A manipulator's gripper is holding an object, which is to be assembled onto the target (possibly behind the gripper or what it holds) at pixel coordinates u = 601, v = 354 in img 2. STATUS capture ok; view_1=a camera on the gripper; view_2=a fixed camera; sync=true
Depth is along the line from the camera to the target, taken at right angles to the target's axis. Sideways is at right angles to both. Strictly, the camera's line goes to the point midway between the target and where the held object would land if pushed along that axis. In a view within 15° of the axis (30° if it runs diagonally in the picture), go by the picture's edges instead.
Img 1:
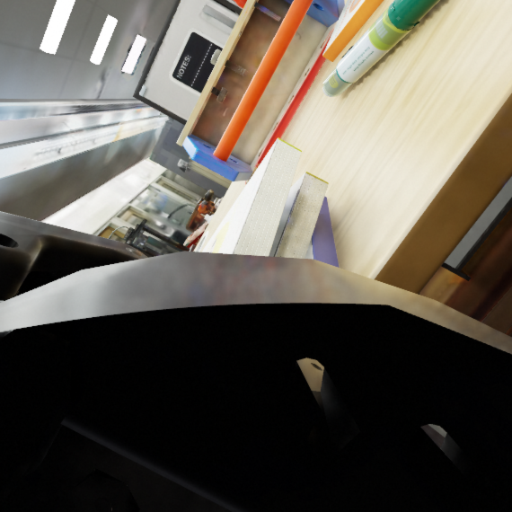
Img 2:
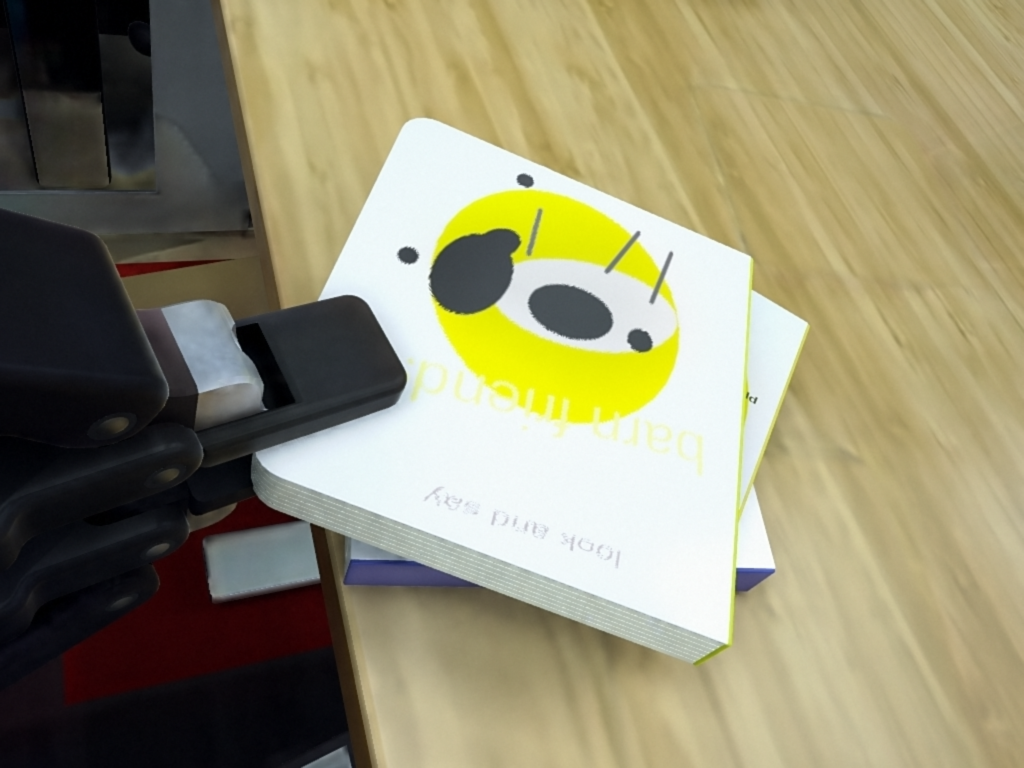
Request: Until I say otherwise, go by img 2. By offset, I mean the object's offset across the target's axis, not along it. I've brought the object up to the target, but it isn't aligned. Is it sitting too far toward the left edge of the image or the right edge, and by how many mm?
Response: The left edge, 11.5 mm
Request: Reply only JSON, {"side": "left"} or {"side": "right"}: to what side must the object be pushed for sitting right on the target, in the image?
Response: {"side": "right"}
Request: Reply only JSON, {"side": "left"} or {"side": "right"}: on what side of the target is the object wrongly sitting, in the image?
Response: {"side": "left"}
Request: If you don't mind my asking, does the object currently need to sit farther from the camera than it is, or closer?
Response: farther
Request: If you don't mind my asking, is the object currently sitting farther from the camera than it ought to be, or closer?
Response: closer
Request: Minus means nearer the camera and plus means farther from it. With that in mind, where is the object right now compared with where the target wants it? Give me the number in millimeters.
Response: -24.4 mm
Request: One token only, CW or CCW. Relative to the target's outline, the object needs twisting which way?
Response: CW
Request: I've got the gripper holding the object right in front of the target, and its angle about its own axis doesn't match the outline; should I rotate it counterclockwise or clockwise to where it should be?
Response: Rotate it 15° clockwise.
